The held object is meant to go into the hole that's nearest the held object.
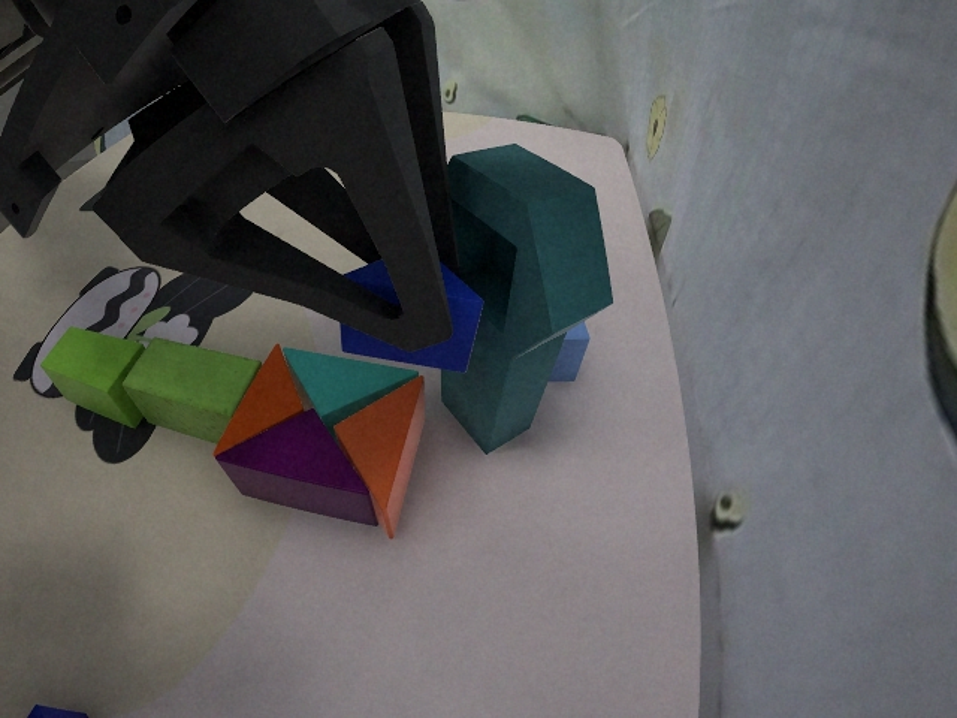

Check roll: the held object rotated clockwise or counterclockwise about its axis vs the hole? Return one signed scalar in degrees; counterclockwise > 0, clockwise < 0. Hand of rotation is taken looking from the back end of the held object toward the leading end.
-5

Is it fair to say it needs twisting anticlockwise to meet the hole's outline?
Yes

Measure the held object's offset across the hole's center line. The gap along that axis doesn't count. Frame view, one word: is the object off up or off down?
down

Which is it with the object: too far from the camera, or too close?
Too far from the camera, 8.0 mm.

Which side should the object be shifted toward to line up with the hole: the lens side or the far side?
the lens side

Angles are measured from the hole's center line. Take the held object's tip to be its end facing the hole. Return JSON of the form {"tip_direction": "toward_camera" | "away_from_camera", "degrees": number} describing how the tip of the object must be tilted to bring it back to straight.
{"tip_direction": "toward_camera", "degrees": 6}

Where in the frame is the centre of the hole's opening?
[477, 266]

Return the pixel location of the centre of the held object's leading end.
[444, 309]

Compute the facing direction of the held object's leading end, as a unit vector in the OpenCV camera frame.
[0.74, -0.41, 0.53]

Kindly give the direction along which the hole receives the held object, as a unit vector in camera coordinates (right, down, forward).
[0.80, -0.40, 0.45]

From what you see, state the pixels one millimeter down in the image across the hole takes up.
3.6

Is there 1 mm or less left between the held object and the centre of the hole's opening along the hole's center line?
No

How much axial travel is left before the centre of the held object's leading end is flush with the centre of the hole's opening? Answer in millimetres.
10.4 mm

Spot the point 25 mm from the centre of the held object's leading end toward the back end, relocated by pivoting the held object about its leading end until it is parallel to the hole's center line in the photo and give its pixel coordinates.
[365, 342]

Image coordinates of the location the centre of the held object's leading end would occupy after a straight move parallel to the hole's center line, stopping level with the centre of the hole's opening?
[474, 296]
